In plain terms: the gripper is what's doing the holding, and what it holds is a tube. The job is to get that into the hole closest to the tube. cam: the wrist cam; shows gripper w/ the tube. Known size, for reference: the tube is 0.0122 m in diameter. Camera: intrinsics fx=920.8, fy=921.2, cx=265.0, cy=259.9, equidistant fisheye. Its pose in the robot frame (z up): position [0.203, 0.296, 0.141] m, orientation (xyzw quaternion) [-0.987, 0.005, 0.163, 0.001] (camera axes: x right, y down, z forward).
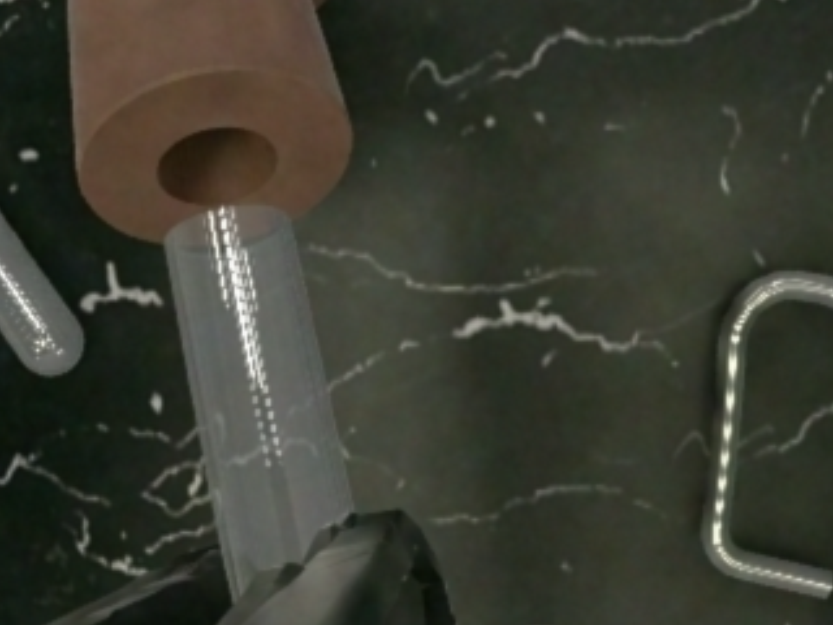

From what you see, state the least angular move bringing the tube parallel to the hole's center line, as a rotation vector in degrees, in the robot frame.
[-12, -3, 4]
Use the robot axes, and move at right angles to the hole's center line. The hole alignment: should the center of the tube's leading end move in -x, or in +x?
-x
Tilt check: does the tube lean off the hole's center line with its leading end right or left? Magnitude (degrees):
1° left
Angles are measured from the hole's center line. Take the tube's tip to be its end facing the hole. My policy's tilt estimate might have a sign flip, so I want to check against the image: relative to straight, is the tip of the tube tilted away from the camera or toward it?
The tip is tilted toward the camera.
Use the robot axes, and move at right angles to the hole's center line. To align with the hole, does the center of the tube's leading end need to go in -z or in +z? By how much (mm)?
3.8 mm -z
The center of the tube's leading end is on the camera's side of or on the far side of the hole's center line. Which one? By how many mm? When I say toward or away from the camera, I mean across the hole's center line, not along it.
4.5 mm to the camera's side
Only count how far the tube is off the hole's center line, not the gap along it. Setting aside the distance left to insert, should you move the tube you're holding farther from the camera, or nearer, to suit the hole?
Farther
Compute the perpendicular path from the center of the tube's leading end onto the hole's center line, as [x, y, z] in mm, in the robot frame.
[-0.8, -2.3, -3.8]
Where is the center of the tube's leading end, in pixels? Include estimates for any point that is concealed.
(227, 232)
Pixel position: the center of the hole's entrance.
(217, 167)
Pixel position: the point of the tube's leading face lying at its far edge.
(231, 254)
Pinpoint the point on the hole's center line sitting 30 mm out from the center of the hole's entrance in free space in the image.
(266, 428)
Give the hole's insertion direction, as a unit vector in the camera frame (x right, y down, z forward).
[-0.17, -0.83, 0.53]
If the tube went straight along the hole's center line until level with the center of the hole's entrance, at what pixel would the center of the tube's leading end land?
(210, 141)
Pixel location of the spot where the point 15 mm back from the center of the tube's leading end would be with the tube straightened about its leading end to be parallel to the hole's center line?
(253, 373)
